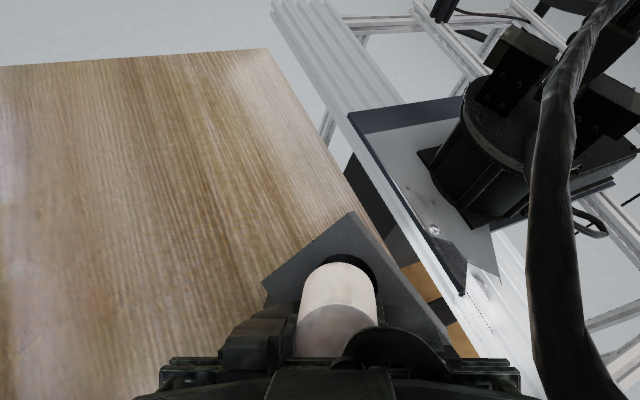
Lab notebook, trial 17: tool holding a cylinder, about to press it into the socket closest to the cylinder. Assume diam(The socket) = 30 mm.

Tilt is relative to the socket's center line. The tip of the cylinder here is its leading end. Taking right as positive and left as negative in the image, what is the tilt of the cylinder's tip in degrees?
-8°
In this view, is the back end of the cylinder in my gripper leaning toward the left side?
No
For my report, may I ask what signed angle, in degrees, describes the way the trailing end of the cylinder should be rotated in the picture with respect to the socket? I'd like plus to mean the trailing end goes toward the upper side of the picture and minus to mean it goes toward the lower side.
+16°
